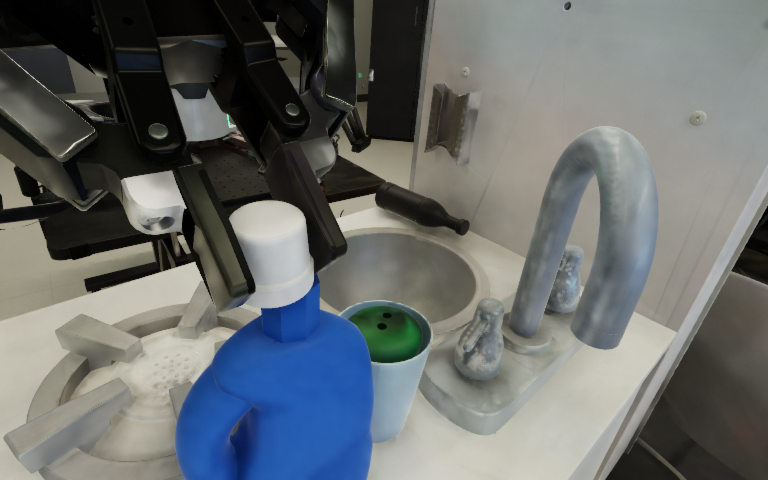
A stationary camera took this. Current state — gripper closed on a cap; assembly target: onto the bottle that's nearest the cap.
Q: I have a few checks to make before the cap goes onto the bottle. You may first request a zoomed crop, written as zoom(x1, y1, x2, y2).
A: zoom(190, 170, 370, 350)
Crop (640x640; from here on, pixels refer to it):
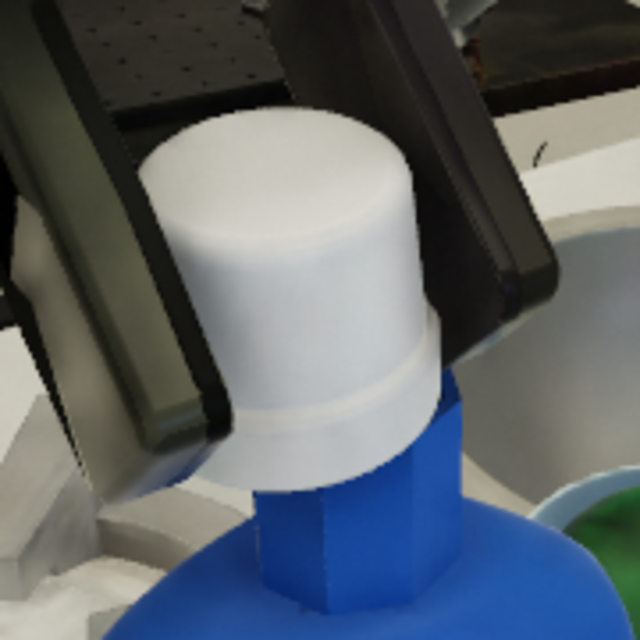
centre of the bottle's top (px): [351, 387]
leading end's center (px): [294, 391]
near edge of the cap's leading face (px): [297, 493]
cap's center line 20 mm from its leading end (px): [275, 202]
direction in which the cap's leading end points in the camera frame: [-0.08, 0.81, 0.58]
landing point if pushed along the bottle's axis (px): [296, 422]

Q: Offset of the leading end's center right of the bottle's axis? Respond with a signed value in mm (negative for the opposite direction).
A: -5

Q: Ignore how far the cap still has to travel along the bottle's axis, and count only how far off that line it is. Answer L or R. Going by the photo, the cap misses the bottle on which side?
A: L

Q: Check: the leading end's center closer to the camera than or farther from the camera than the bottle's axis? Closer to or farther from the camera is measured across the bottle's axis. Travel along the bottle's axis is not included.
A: closer

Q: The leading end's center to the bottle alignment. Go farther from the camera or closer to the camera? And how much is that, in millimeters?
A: farther, 5 mm

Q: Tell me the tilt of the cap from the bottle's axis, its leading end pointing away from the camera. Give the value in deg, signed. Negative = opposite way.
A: 6
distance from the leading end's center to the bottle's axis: 7 mm
